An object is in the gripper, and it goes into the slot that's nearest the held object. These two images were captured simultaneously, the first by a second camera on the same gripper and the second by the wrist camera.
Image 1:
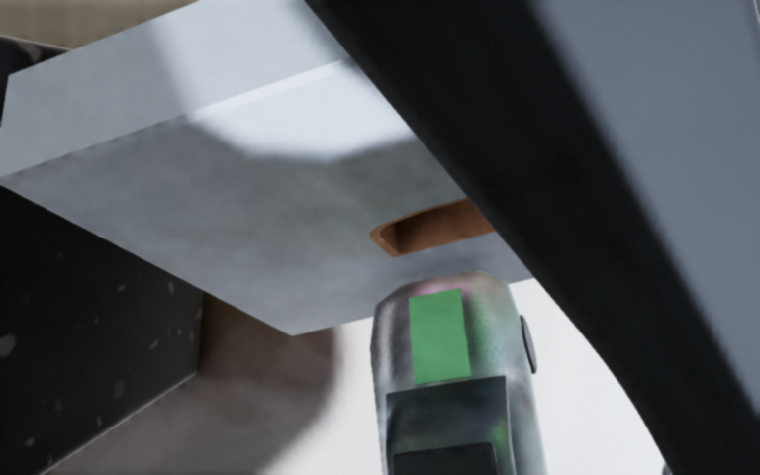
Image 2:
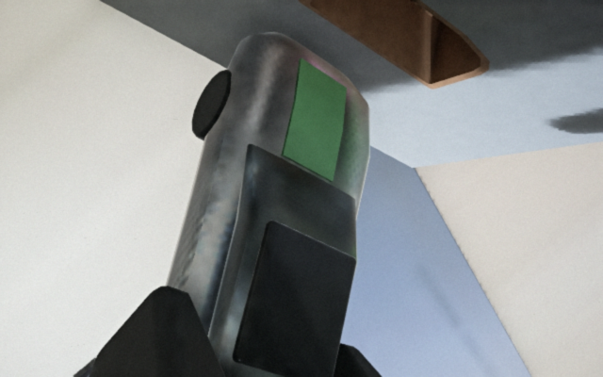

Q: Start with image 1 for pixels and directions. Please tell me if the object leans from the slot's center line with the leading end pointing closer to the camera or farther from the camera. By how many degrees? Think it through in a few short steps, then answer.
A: If it were straight, the object would be seen about 70° from end-on
It's seen about 68° from end-on
Its back end leans 70 - 68 = 2° closer to the camera, so its leading end points farther from the camera
Answer: 2 degrees farther

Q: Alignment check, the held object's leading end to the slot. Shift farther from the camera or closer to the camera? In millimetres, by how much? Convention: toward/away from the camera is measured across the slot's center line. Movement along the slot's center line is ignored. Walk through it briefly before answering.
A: Image 1: leading end at (439, 280), slot at (465, 220)
Image 2: leading end at (310, 59), slot at (405, 34)
Let g be the gap along the axis, d the offset away from image 1's camera, and s the offset to the right in image 1
s ≈ -5.9 mm
In image 1 it looks 8.8 mm out along the axis: 0.9 g + 0.43 d + 0.02 s = 8.8
In image 2 it looks -12.0 mm across the axis (right is positive): -0.77 d + 0.64 s = -12.0
Solving: g = 4.8 mm, d = 10.7 mm
Answer: 10.7 mm closer

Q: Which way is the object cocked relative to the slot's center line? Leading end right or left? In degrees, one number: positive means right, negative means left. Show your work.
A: Leading end at (439, 280)
20 mm back along its center line: (456, 404)
If it were straight, that would be at (464, 403)
The difference has a component of 7.5 px left
At about 6.7 px/mm, that's 7.5 / 6.7 = 1.1 mm
Its back end leans asin(1.1 / 20) = 3° that way, so its leading end points right
Answer: 3
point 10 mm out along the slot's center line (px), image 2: (392, 102)
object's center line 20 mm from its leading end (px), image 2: (277, 193)
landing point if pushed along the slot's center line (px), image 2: (317, 29)
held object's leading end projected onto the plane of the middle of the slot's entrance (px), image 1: (434, 254)

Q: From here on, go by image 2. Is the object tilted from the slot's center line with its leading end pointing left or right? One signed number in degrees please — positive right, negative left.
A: 1

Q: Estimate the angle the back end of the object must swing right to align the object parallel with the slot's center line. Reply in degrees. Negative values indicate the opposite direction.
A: 1

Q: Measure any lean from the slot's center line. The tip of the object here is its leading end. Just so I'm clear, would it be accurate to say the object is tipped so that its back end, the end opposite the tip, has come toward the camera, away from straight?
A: Yes

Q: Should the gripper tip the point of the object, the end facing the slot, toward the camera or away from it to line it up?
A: Toward the camera
